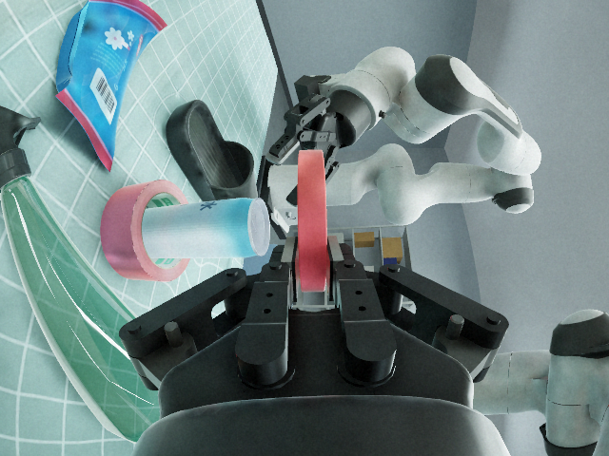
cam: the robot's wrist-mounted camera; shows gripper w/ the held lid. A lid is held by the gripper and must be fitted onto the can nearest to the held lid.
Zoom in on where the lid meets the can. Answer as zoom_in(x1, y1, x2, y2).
zoom_in(110, 120, 350, 360)
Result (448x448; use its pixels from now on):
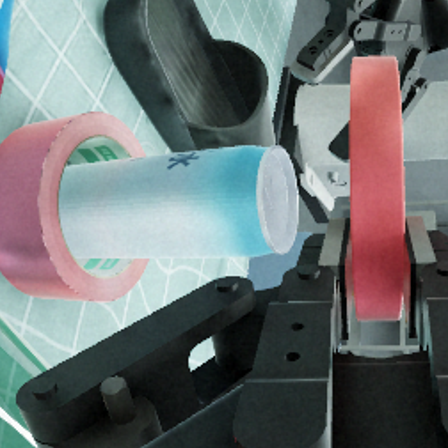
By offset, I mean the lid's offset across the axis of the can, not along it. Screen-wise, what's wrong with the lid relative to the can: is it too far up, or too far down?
It's too far up on the screen.
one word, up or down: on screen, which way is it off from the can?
up
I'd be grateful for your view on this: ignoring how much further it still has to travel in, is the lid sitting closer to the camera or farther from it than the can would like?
closer
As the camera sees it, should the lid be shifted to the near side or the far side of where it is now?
the far side
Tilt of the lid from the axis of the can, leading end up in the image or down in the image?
up
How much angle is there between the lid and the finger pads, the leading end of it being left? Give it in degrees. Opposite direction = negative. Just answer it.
89
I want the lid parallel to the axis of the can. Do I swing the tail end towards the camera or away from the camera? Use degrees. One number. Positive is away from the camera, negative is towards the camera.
-9
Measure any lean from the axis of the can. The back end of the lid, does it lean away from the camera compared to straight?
Yes
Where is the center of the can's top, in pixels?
(282, 199)
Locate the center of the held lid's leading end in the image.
(356, 189)
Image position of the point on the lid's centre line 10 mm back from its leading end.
(383, 188)
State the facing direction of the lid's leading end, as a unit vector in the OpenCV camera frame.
[-1.00, 0.02, 0.03]
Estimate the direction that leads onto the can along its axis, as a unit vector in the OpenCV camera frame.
[-0.98, 0.05, 0.18]
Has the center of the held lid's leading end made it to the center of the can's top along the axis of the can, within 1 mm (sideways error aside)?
no
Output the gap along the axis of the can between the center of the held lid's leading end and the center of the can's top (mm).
40.9
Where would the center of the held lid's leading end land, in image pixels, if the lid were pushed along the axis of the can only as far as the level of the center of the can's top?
(253, 195)
